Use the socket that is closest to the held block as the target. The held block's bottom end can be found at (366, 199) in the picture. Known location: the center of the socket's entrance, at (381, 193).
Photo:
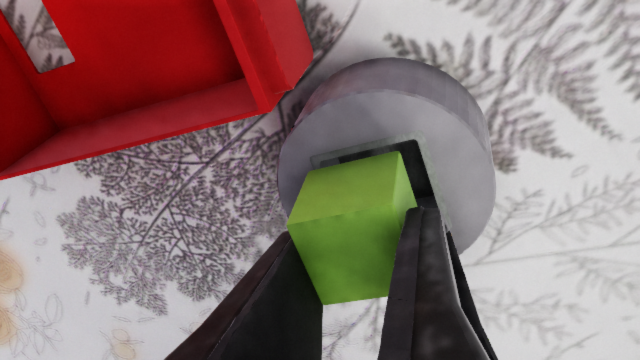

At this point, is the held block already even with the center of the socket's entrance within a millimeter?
Yes
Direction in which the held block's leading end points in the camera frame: [0.19, -0.51, 0.84]
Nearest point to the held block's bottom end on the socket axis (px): (381, 194)
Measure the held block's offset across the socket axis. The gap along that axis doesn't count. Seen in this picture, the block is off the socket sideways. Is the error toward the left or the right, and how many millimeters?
Toward the left, 3.3 mm
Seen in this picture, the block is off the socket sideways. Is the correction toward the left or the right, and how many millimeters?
Toward the right, 3.3 mm
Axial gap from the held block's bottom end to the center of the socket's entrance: 0.6 mm
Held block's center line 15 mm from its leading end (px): (359, 233)
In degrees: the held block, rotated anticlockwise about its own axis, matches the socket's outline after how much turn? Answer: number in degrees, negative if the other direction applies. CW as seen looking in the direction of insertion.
1
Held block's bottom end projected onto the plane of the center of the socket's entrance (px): (367, 198)
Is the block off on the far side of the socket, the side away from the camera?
Yes
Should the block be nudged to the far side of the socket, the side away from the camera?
No
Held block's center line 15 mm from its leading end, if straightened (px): (358, 233)
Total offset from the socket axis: 4.2 mm
